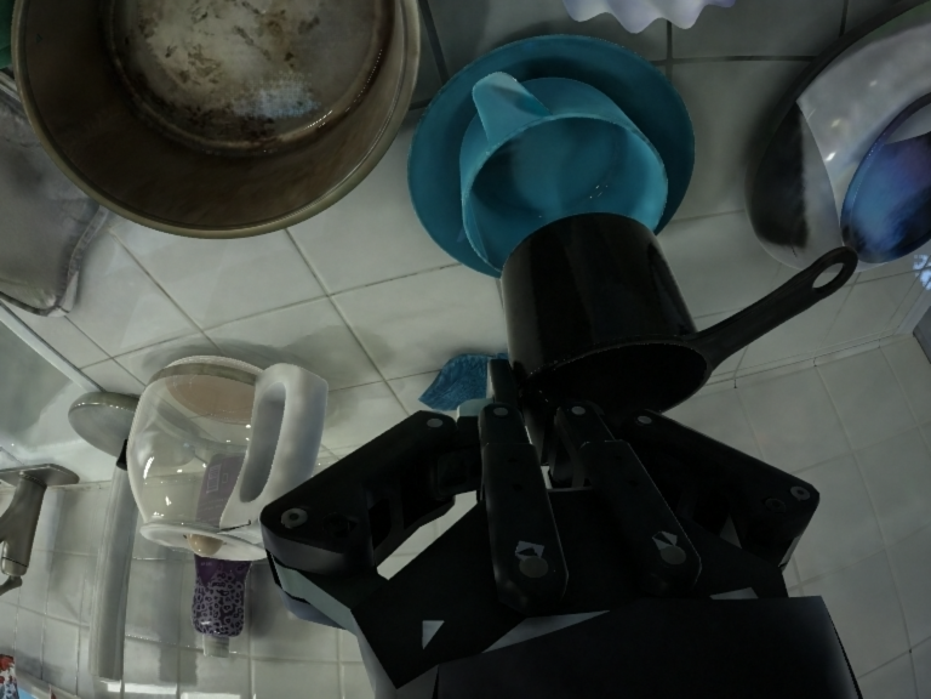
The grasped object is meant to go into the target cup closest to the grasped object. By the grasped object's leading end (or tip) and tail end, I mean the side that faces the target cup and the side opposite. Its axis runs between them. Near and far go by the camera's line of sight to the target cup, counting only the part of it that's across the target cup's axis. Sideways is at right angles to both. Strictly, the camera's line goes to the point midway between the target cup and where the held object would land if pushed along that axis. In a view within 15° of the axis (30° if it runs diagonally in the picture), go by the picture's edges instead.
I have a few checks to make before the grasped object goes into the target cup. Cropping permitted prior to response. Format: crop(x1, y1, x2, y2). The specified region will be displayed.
crop(320, 10, 760, 450)
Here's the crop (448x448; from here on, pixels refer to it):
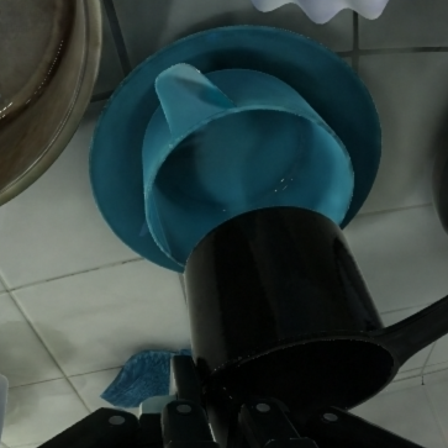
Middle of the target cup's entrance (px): [254, 203]
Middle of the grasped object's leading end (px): [265, 261]
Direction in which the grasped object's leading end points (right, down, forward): [-0.08, -0.86, 0.51]
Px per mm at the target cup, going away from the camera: 1.8
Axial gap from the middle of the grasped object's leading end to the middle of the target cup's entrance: 21.8 mm
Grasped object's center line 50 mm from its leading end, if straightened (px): [297, 359]
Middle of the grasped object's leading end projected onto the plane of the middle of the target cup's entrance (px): [253, 228]
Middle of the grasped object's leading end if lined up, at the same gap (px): [267, 236]
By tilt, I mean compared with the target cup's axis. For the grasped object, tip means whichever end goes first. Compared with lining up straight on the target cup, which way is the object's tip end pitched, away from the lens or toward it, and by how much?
Toward the lens, 5°
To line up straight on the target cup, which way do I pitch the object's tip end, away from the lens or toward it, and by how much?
Away from the lens, 5°
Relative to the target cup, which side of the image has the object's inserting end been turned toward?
Right
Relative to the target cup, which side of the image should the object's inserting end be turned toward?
Left
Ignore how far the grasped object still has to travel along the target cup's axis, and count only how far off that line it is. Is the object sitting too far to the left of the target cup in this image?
Yes
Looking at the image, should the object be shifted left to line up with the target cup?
No
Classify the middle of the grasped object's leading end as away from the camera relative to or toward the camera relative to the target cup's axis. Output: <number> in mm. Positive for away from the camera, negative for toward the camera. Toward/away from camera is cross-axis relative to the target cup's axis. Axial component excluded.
14.0
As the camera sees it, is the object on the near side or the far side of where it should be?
the far side
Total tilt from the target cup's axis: 5°
